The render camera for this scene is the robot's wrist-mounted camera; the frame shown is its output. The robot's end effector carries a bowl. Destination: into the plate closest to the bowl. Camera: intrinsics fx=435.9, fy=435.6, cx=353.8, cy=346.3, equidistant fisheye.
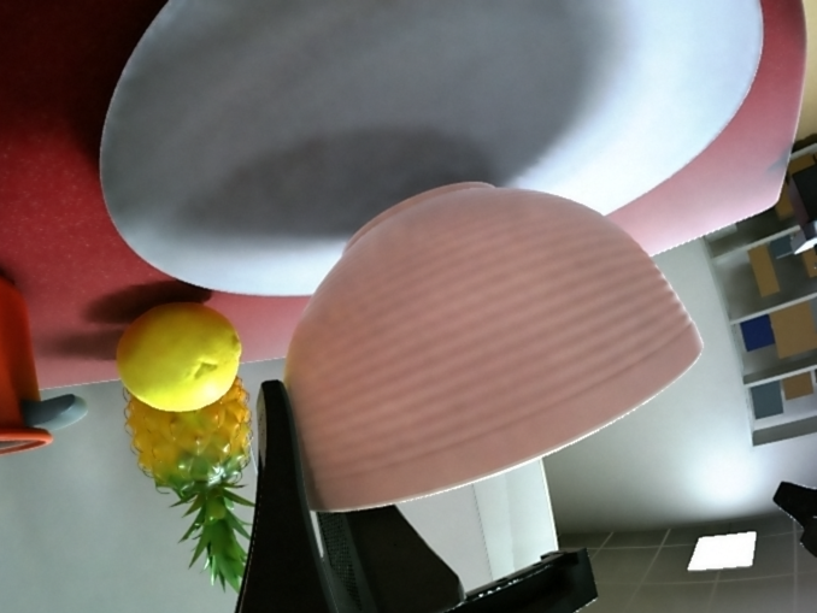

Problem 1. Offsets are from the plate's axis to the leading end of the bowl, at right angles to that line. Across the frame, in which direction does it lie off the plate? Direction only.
left
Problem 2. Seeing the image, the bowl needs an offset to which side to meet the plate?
The right
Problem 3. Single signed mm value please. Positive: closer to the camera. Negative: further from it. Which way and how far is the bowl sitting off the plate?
-16.9
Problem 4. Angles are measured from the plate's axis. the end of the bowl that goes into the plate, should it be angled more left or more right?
right
